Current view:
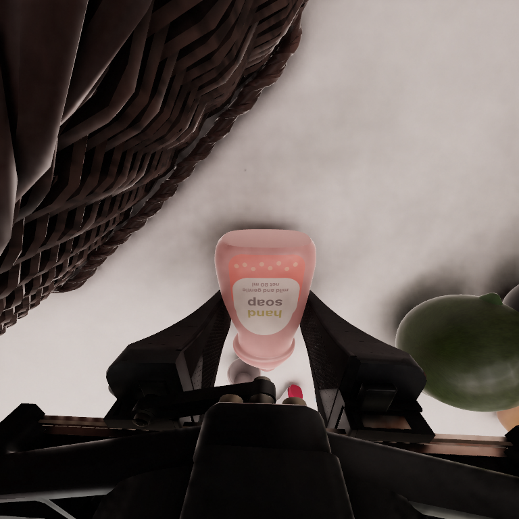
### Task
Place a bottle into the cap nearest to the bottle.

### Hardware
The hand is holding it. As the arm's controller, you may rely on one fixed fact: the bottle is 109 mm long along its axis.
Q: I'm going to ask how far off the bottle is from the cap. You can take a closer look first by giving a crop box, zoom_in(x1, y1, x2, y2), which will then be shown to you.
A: zoom_in(200, 270, 330, 400)
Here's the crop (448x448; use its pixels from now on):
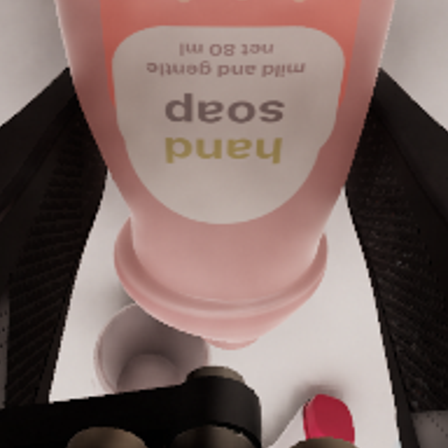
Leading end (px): (229, 308)
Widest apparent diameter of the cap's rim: 101 px
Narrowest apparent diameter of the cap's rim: 97 px
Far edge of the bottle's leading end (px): (232, 271)
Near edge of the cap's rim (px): (142, 402)
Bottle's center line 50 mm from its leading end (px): (236, 162)
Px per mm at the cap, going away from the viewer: 4.0
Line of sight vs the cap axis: 36°
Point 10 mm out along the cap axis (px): (156, 320)
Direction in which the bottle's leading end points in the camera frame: [-0.01, 0.87, 0.48]
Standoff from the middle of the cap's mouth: 0.0116 m
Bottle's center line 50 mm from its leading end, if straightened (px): (259, 137)
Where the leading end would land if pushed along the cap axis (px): (223, 342)
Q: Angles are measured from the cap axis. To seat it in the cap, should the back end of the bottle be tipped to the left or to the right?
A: right
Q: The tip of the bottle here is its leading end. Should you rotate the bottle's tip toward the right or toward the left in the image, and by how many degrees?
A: Toward the left, 5°
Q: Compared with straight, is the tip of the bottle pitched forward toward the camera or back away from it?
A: The tip is pitched back away from the camera.
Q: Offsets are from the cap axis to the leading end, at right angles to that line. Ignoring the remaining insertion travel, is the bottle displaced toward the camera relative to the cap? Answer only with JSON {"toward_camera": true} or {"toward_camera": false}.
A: {"toward_camera": false}
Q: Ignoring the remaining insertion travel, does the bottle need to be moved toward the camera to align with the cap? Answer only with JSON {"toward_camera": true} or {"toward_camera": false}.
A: {"toward_camera": true}
